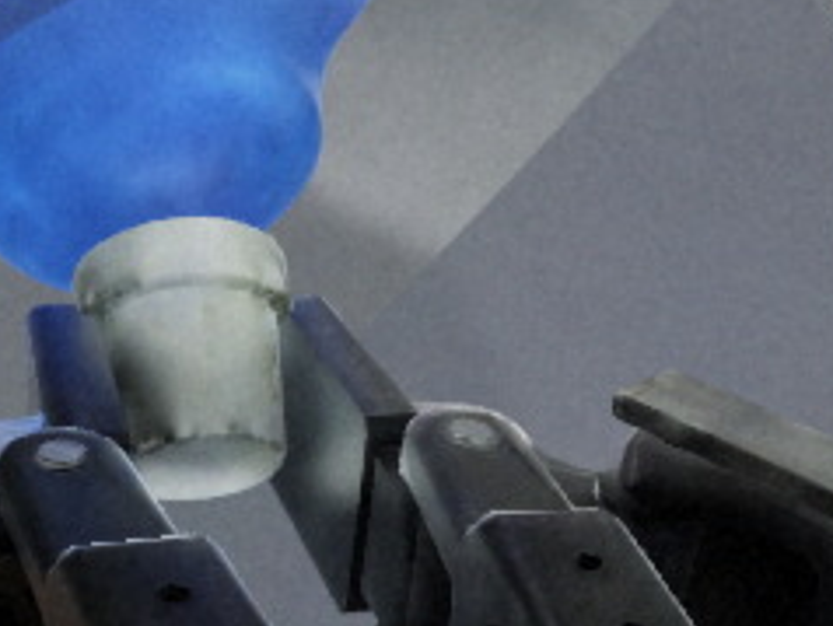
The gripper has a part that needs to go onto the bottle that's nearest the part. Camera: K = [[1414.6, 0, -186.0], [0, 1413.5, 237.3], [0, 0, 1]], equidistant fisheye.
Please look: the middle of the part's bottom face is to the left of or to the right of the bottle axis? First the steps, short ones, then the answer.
Leading end at x=178, y=273, bottle at x=133, y=247
Gap along the axis ≈ 7.6 mm
Pushed straight on, it lands at x=180, y=227
Its miss has a component of 45.7 px right
Scale that way ≈ 8.12 px/mm
Offset = 45.7 / 8.12 = 5.6 mm
=> Right
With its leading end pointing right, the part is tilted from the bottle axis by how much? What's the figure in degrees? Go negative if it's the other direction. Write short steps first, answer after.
Leading end at x=178, y=273
20 mm back along its center line: x=195, y=429
If it were straight, that would be at x=171, y=410
The difference has a component of 26.6 px right
At about 9.04 px/mm, that's 26.6 / 9.04 = 2.9 mm
Its back end leans asin(2.9 / 20) = 8° that way, so its leading end points left
=> -8
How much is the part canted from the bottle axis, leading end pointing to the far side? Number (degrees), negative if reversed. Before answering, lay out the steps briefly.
Leading end at x=178, y=273
20 mm back along its center line: x=195, y=429
If it were straight, that would be at x=171, y=410
The difference has a component of 22.0 px to the far side
At about 5.42 px/mm, that's 22.0 / 5.42 = 4.1 mm
Its back end leans asin(4.1 / 20) = 12° that way, so its leading end points to the near side
=> -12
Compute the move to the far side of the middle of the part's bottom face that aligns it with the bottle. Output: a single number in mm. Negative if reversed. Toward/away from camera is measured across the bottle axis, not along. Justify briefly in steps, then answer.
Leading end at x=178, y=273, bottle at x=133, y=247
Gap along the axis ≈ 7.6 mm
Pushed straight on, it lands at x=180, y=227
Its miss has a component of 23.0 px to the near side
Scale that way ≈ 5.65 px/mm
Offset = 23.0 / 5.65 = 4.1 mm
=> 4.1
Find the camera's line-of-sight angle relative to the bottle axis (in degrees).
47°
